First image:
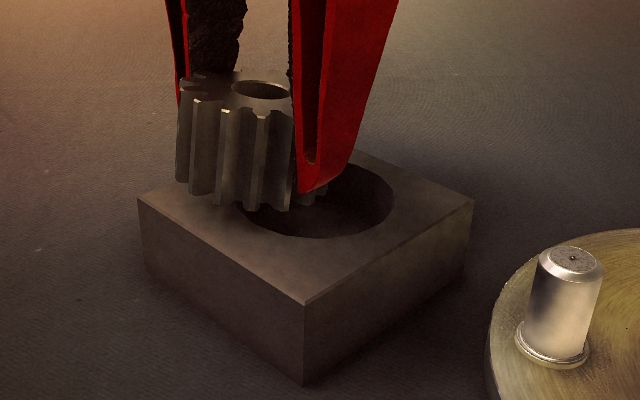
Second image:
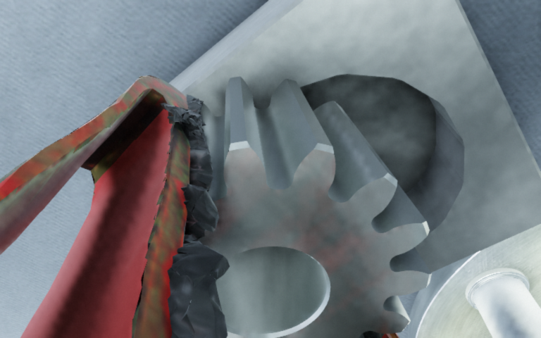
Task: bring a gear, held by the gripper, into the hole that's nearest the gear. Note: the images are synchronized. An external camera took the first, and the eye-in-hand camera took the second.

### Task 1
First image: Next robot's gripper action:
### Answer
Tilt the gear's rear end 6.4 degrees left and 4.2 degrees closer to the camera, pivoting on its leading end. Shift the gear 17.5 mm right. Then slide it straight in.
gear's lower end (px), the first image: (252, 178)
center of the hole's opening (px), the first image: (314, 194)
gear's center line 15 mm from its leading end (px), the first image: (257, 127)
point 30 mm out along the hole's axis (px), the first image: (318, 94)
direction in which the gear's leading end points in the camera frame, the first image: [-0.14, 0.89, 0.43]
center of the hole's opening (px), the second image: (345, 186)
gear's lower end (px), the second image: (255, 189)
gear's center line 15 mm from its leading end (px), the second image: (261, 241)
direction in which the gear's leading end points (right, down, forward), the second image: [-0.09, -0.47, 0.88]
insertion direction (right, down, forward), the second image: [0.02, -0.53, 0.85]
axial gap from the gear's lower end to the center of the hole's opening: 4.7 mm
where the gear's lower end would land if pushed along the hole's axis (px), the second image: (257, 175)
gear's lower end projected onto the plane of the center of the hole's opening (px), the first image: (252, 193)
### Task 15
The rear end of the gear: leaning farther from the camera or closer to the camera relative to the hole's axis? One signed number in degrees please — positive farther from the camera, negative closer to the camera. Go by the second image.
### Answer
-2.7
